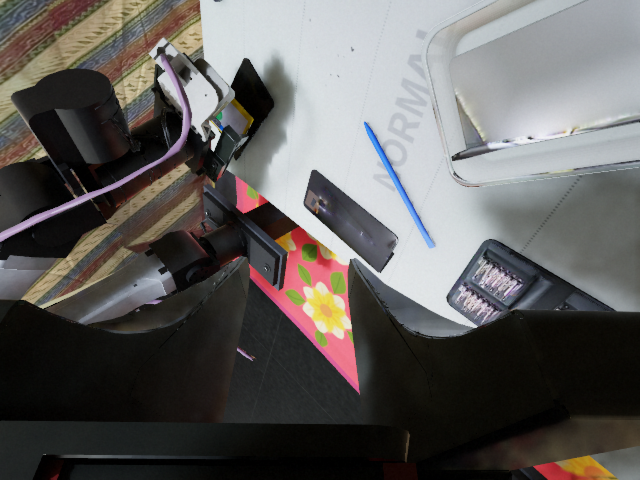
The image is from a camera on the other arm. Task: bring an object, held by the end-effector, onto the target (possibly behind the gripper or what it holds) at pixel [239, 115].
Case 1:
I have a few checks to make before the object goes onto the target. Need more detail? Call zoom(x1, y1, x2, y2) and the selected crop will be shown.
zoom(140, 30, 360, 250)
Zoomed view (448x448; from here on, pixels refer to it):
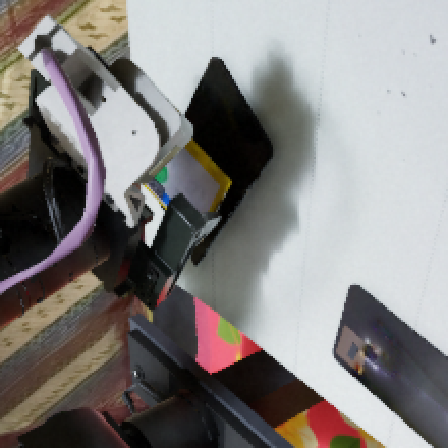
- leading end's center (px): [184, 178]
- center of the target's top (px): [202, 173]
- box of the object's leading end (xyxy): [140, 104, 232, 242]
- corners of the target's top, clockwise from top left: [212, 50], [273, 152], [195, 267], [147, 188]
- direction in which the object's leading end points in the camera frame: [0.59, -0.63, 0.51]
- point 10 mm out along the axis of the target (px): [191, 176]
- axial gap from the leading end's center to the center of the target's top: 12.6 mm
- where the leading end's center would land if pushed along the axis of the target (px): [199, 174]
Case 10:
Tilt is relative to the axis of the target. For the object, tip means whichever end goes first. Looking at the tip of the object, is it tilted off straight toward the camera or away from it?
Away
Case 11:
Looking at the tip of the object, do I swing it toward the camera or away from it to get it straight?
Toward
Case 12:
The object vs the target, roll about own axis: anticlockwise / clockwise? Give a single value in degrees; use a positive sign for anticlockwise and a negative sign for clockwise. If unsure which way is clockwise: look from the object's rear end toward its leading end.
2
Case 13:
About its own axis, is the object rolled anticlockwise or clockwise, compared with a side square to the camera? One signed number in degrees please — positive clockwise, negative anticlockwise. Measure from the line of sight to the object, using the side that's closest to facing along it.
-19
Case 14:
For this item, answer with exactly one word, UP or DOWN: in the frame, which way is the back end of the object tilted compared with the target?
DOWN
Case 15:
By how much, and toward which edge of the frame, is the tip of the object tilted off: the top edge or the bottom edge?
13° toward the top edge
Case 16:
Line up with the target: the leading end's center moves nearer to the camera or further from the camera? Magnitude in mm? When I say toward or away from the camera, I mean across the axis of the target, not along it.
Can't tell exactly from this view: somewhere between 15.0 mm nearer and 3.0 mm nearer. I'd look again from closer, or from another side.
